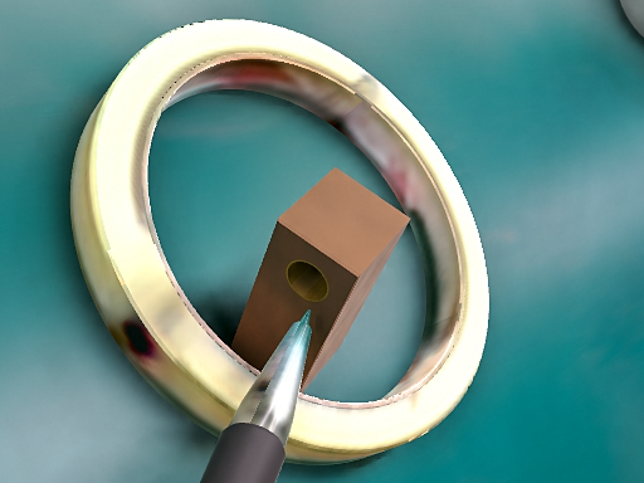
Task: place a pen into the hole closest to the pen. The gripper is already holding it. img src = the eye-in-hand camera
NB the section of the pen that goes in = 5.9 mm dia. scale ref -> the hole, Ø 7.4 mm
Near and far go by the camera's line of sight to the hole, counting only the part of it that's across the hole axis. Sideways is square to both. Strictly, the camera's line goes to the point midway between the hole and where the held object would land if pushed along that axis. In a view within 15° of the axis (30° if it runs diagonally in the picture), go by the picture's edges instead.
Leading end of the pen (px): [309, 310]
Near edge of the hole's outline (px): [317, 269]
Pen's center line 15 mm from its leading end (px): [279, 381]
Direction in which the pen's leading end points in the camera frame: [0.23, -0.71, 0.67]
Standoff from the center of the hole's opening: 2.9 mm
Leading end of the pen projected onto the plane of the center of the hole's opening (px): [318, 300]
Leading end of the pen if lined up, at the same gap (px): [297, 290]
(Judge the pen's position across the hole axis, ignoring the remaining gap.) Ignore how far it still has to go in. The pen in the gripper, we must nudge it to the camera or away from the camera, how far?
To the camera, 1.7 mm.
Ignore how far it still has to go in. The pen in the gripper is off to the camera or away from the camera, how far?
Away from the camera, 1.7 mm.
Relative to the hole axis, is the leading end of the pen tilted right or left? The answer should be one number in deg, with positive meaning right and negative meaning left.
-15
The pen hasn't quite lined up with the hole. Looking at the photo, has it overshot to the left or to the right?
It has overshot to the right.
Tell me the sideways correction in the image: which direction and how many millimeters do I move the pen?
Left, 3.5 mm
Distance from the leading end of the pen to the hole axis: 3.9 mm
